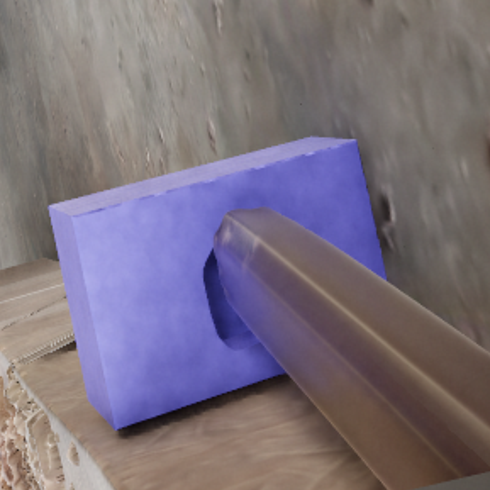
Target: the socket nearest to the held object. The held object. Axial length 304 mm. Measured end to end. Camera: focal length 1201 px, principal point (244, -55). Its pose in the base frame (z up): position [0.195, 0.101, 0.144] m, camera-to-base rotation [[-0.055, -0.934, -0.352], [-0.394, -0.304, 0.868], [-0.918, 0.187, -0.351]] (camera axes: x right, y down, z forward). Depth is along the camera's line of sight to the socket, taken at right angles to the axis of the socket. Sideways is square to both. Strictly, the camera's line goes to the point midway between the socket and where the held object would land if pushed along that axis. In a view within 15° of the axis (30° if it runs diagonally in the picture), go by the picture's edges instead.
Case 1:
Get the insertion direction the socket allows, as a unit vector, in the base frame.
[-0.42, 0.91, 0.00]

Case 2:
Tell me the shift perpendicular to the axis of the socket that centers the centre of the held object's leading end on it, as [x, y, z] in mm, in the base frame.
[-7.5, -3.5, 3.6]

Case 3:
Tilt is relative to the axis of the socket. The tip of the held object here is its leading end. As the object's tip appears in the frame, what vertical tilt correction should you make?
Tip tilted down

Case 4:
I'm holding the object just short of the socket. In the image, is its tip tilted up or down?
Up

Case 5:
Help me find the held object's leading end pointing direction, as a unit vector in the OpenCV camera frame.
[-0.17, 0.09, 0.98]

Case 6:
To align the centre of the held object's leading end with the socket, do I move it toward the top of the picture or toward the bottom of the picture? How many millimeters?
8.8 mm down

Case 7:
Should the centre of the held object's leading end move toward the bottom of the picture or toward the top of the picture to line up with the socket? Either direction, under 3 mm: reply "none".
Down

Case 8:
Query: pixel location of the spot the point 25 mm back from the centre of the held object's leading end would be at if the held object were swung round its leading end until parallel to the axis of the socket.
(286, 269)

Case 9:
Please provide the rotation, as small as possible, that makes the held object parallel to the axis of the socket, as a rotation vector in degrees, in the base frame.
[9, 4, 0]

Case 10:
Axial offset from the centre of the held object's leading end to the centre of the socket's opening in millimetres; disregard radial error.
2.1 mm

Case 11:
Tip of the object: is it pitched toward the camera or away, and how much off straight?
Away, 8°

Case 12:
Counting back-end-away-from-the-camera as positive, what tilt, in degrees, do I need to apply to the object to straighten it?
8 degrees

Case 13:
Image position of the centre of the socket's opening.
(245, 289)

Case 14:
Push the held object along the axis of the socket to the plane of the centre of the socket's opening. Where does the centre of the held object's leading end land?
(251, 256)

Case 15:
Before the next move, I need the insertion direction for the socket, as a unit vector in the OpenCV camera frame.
[-0.33, 0.12, 0.94]

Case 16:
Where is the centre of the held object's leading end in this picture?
(253, 257)
